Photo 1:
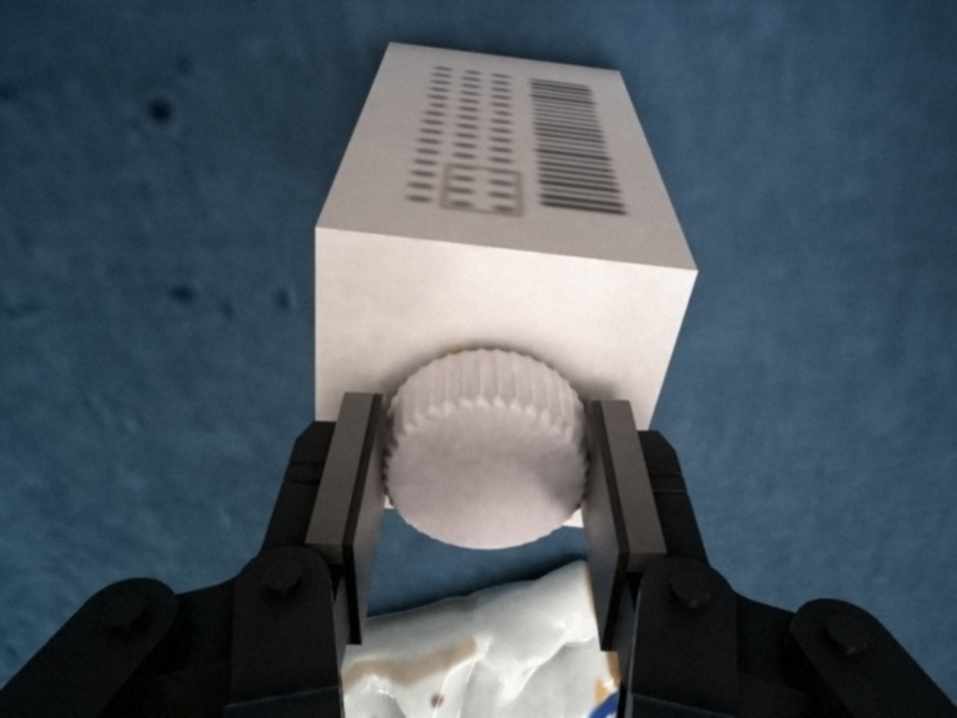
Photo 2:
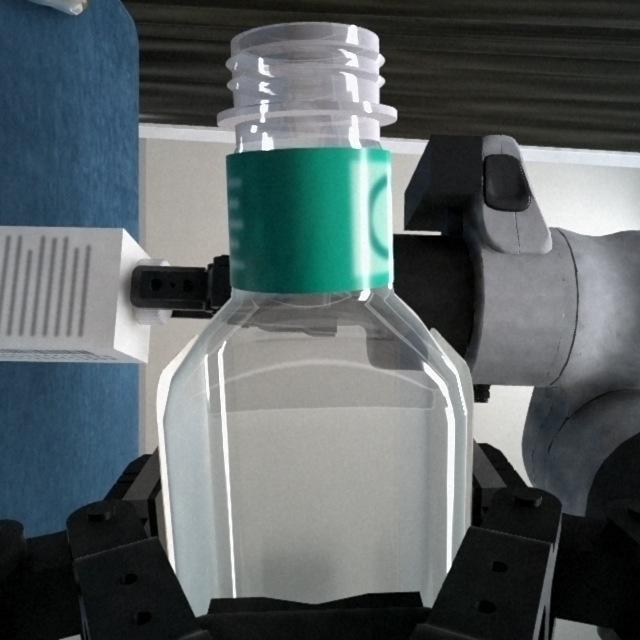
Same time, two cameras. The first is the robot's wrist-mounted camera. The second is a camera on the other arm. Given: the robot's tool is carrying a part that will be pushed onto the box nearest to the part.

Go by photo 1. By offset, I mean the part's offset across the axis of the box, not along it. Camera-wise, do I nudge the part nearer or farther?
nearer

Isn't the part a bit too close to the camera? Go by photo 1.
No

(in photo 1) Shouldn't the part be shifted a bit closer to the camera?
Yes
